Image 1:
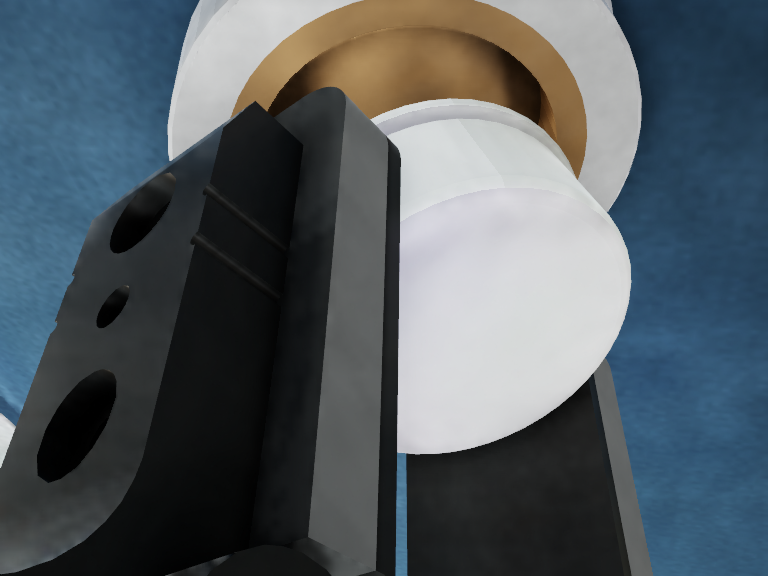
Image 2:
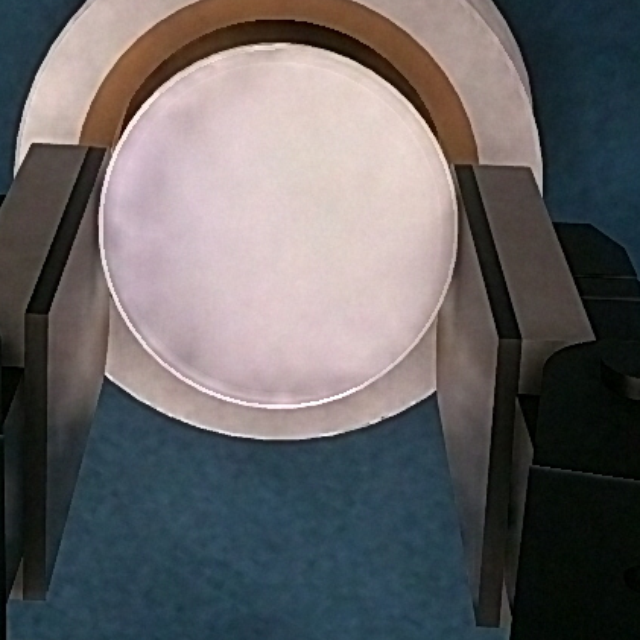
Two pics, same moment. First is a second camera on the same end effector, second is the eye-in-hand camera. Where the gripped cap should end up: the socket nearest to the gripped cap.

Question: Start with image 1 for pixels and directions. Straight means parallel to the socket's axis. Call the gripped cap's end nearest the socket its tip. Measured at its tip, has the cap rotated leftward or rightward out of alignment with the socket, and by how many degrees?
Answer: Leftward, 12°
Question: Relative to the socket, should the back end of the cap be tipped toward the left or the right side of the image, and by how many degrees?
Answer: Toward the left side, 12 degrees
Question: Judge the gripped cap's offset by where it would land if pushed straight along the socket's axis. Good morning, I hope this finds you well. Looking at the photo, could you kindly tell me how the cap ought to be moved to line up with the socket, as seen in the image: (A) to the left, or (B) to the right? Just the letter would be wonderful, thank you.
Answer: A
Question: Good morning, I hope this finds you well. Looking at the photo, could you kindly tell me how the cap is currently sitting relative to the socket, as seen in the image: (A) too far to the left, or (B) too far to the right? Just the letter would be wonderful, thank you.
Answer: B
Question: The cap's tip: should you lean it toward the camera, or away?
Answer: toward
